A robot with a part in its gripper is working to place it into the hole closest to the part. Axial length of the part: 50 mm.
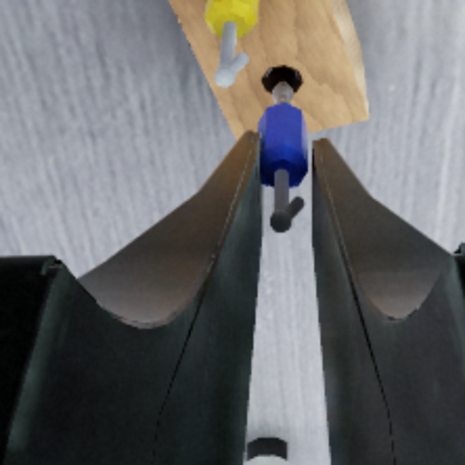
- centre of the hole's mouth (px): (282, 81)
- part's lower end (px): (283, 84)
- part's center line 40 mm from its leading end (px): (281, 191)
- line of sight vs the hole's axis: 44 deg
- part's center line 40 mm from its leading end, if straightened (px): (281, 242)
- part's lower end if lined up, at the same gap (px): (282, 84)
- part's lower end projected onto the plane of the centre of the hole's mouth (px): (283, 80)
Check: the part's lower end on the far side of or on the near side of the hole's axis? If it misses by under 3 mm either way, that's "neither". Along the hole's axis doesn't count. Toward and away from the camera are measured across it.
neither
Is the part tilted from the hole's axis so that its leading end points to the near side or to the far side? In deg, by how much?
far side, 17 deg
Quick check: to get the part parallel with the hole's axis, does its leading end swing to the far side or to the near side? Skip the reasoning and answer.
near side
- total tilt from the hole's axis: 17 deg
